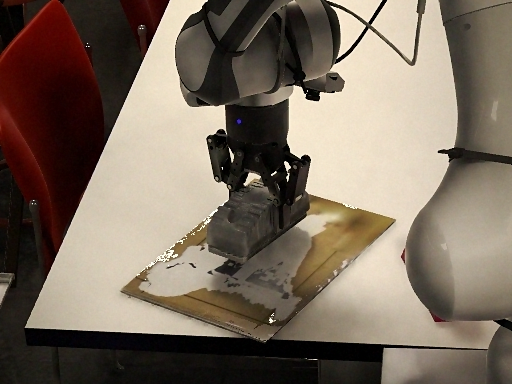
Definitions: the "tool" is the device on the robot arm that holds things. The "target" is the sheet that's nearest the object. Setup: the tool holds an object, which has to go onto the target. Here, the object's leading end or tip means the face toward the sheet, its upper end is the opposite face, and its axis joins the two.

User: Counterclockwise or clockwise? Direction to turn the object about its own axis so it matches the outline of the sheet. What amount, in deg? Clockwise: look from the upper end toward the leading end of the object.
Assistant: counterclockwise, 1°
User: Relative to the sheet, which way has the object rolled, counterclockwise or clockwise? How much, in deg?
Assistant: clockwise, 1°
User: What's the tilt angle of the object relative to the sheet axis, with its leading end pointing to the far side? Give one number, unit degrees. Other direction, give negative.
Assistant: -3
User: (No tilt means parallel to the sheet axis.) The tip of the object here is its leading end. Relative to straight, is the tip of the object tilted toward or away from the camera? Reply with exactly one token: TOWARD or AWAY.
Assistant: TOWARD
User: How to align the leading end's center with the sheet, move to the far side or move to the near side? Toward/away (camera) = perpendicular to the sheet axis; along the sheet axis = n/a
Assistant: near side
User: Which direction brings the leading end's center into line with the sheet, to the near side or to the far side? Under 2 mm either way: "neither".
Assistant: near side
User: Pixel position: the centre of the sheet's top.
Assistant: (260, 253)
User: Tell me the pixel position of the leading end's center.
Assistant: (258, 233)
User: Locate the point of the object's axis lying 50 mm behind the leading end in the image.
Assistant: (257, 197)
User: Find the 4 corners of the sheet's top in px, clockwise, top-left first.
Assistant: (117, 290), (255, 176), (396, 219), (266, 343)
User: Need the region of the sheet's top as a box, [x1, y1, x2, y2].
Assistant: [117, 176, 396, 343]
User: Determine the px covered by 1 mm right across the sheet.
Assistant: 0.8
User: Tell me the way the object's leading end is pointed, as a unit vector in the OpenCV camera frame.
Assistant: [0.02, 0.88, 0.48]
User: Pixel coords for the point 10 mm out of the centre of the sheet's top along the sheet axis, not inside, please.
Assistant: (260, 246)
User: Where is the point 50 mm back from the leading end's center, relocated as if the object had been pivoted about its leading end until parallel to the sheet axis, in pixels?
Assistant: (256, 198)
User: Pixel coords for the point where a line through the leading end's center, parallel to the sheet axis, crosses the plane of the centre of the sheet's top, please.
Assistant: (259, 246)
